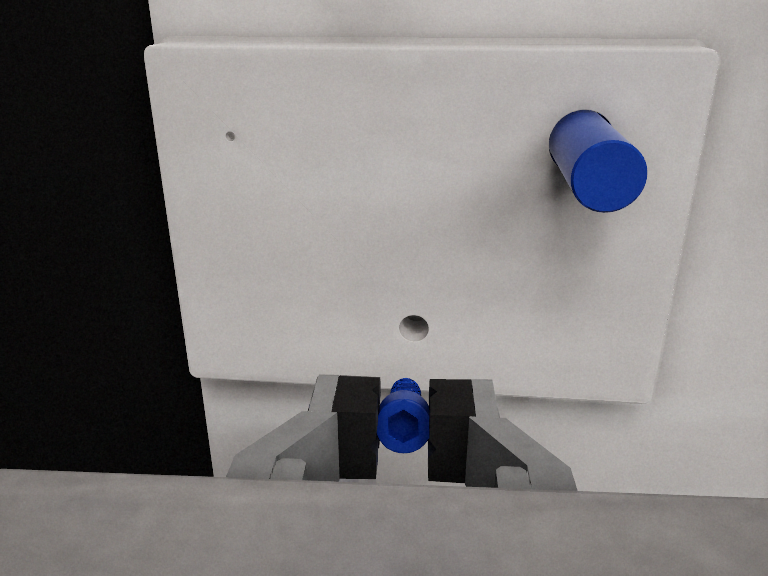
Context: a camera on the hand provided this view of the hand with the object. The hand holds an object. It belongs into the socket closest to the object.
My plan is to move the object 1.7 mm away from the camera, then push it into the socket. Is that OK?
Not yet. That move goes the wrong way. Tilt the object's back end 18 deg away from the camera, pivoting on its leading end. Move the object 1.7 mm toward the camera. Then push it straight in.
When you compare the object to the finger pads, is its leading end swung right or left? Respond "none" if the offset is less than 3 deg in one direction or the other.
none
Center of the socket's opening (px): (413, 328)
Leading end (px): (405, 392)
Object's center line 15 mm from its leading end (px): (404, 409)
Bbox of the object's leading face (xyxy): [390, 377, 421, 407]
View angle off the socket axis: 28 deg
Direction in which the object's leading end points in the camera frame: [0.05, -0.11, 0.99]
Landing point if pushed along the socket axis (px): (414, 333)
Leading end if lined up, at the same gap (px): (405, 387)
